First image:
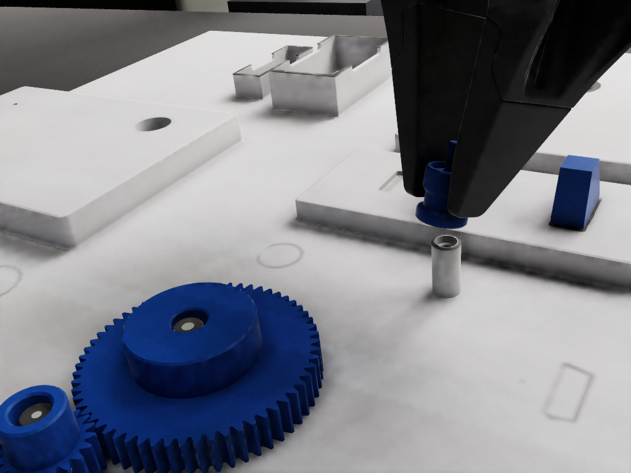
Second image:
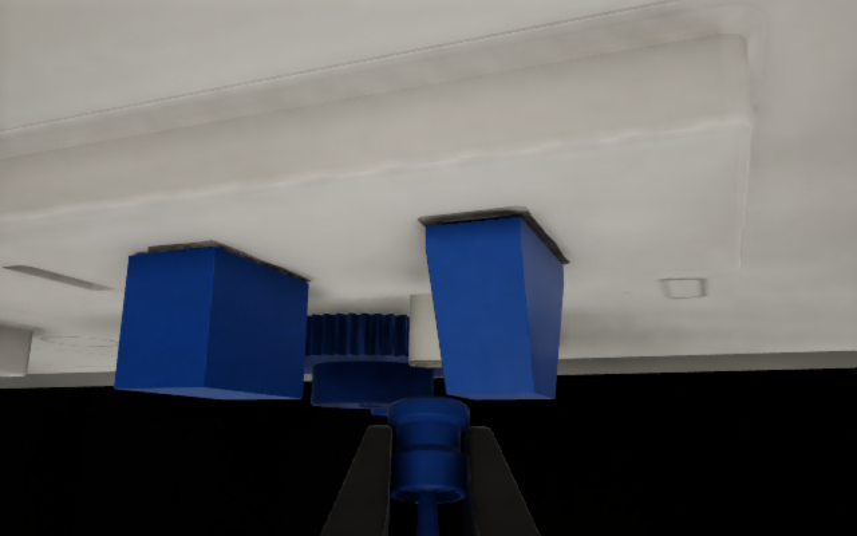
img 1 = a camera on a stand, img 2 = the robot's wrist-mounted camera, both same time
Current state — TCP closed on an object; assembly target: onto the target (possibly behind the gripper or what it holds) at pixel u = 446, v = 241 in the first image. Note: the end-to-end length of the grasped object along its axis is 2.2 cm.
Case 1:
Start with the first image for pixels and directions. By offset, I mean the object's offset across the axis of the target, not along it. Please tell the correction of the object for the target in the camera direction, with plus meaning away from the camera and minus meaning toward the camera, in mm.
+0.8 mm

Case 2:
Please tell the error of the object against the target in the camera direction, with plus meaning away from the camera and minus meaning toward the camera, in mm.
-0.8 mm

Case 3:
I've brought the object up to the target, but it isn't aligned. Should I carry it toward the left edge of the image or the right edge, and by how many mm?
The right edge, 1.4 mm

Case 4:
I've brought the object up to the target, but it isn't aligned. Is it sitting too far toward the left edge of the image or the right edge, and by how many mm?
The left edge, 1.4 mm

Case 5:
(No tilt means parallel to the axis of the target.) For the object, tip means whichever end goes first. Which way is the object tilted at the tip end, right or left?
Left

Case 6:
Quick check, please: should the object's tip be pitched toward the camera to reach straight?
No

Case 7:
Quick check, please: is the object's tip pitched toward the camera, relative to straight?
Yes

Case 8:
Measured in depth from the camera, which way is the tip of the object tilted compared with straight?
Toward the camera
